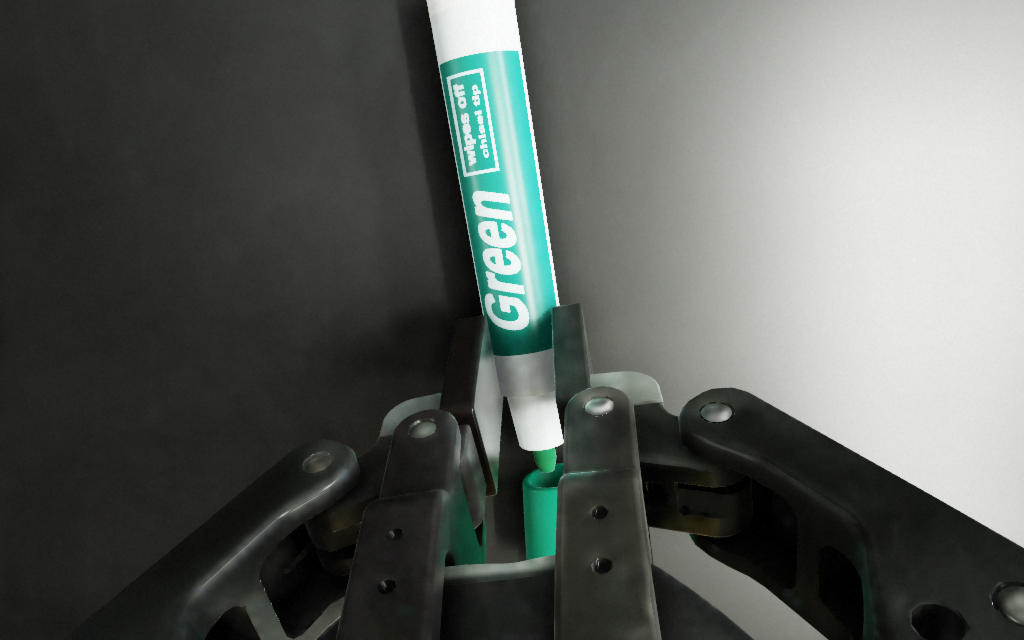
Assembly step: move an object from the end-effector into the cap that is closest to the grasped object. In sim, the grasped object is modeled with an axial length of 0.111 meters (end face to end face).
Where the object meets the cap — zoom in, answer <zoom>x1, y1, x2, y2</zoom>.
<zoom>440, 300, 660, 520</zoom>
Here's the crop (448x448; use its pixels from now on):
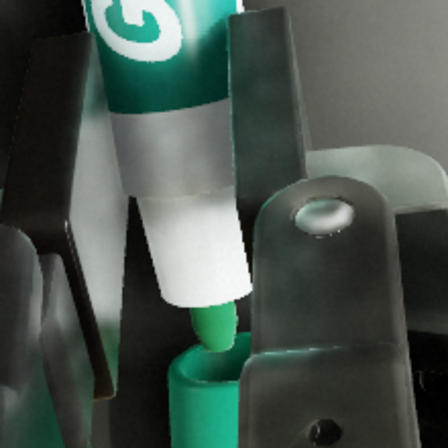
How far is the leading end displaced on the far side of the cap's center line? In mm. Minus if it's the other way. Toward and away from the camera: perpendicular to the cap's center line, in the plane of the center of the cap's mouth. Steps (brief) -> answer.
Leading end at (219, 348), cap at (235, 358)
Gap along the axis ≈ 2.3 mm
Pushed straight in, it lands at (222, 366)
Its miss has a component of 5.7 px towards the camera
Scale that way ≈ 3.28 px/mm
Offset = 5.7 / 3.28 = 1.7 mm
So: -1.7
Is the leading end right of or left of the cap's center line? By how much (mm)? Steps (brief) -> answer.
Leading end at (219, 348), cap at (235, 358)
Gap along the axis ≈ 2.3 mm
Pushed straight in, it lands at (222, 366)
Its miss has a component of 14.4 px left
Scale that way ≈ 8.52 px/mm
Offset = 14.4 / 8.52 = 1.7 mm
So: 1.7 mm left
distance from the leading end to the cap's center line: 2.4 mm
